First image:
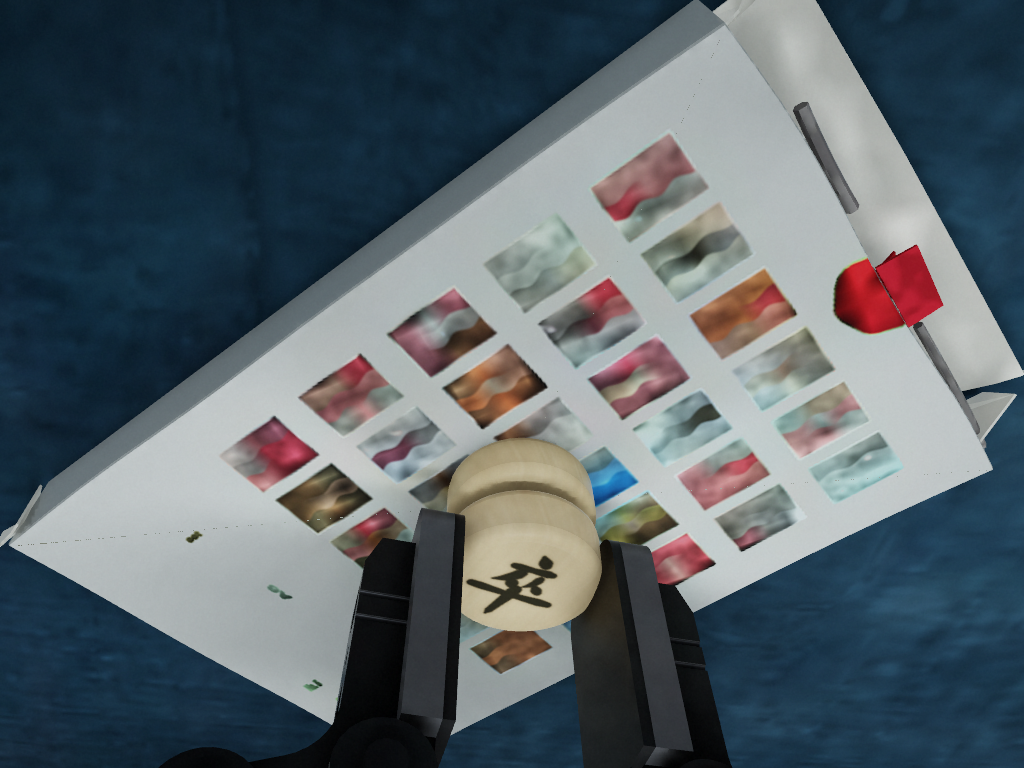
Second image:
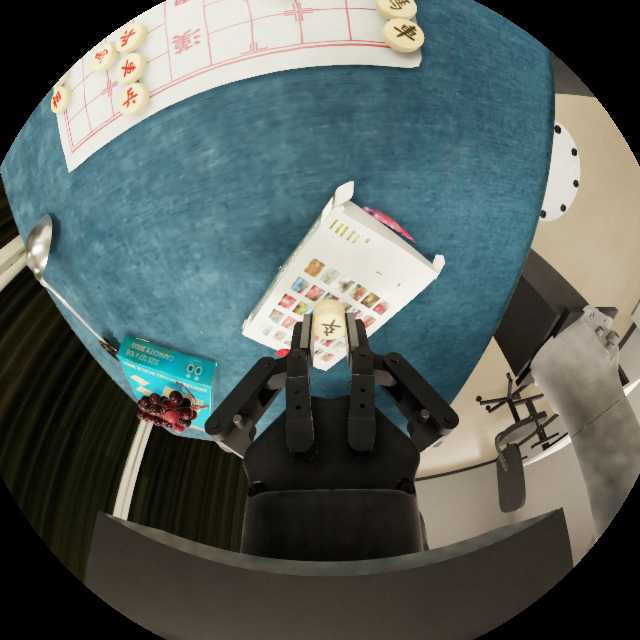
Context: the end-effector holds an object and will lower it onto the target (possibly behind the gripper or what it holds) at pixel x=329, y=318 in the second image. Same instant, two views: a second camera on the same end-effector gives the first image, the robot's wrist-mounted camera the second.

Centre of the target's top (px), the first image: (521, 528)
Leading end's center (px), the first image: (521, 539)
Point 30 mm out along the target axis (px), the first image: (530, 677)
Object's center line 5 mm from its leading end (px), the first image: (522, 562)
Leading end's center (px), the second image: (329, 319)
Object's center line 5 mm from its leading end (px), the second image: (329, 323)
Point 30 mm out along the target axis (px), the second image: (329, 347)
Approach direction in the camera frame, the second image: [0.01, -0.67, 0.74]
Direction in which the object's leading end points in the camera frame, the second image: [0.02, -0.60, 0.80]
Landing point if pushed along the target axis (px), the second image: (329, 318)
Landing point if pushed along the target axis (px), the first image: (521, 531)

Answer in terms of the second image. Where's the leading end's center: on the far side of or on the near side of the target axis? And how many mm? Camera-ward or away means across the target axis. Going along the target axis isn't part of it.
Near side, 0.5 mm

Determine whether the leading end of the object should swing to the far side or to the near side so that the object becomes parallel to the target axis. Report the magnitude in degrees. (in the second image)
Near side, 5.3°

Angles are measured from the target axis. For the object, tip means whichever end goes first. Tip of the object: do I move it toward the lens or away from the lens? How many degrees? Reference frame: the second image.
Toward the lens, 5.3°

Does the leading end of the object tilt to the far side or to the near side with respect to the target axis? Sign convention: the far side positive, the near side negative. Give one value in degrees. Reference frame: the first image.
-5.1
